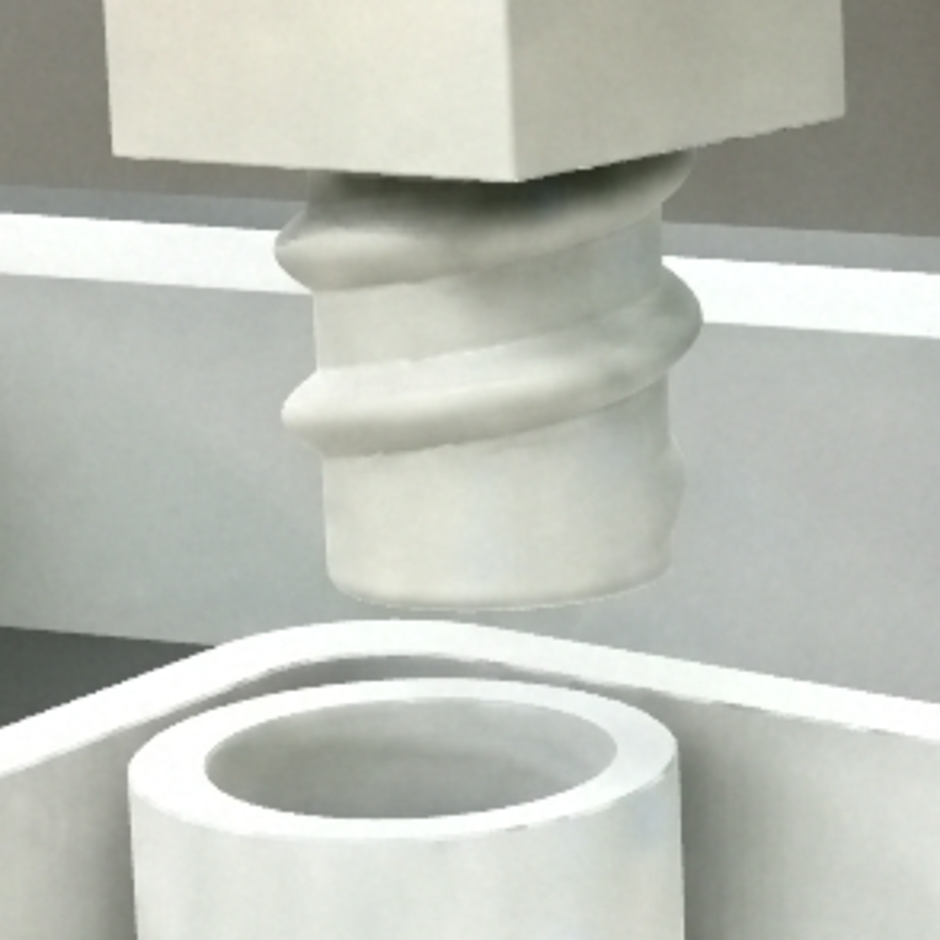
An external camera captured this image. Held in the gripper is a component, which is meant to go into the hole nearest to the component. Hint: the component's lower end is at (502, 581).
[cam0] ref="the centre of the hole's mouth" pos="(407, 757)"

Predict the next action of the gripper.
Swing the component's top 5° toward the viewer, pivoting on its lower end. Shift the component 6.0 mm to the left and 7.3 mm away from the viewer. Then push it straight in.
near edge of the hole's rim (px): (408, 818)
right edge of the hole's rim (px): (612, 748)
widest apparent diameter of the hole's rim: 406 px
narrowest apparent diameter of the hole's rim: 119 px
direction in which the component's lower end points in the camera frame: [0.04, 0.98, 0.21]
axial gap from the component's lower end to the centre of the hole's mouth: 12.6 mm
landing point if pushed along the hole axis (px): (510, 789)
